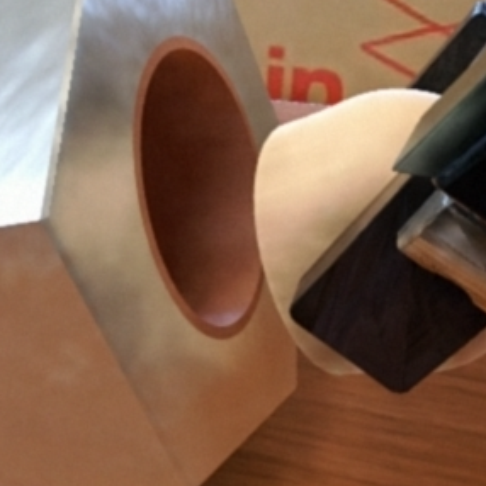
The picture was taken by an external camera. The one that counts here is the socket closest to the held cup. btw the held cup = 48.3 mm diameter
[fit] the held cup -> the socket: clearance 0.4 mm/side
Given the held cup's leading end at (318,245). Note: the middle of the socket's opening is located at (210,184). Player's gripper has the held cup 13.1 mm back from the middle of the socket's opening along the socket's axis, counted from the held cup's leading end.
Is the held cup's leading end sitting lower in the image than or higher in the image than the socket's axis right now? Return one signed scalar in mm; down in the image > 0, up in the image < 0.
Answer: 14
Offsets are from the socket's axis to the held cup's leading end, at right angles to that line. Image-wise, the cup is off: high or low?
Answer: Low
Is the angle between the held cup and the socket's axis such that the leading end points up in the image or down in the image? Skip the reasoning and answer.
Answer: Down
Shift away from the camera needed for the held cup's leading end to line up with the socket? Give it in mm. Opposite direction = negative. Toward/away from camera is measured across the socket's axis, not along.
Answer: -15
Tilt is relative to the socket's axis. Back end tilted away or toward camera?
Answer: toward
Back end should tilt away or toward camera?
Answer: away
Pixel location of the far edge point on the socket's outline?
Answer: (259,182)
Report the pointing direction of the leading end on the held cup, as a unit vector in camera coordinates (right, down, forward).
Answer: [-0.80, 0.26, 0.55]
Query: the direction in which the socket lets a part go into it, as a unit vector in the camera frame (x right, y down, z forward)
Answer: [-0.88, 0.18, 0.45]
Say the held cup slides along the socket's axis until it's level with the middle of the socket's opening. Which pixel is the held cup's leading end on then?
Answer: (252,253)
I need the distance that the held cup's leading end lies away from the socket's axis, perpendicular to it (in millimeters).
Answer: 20
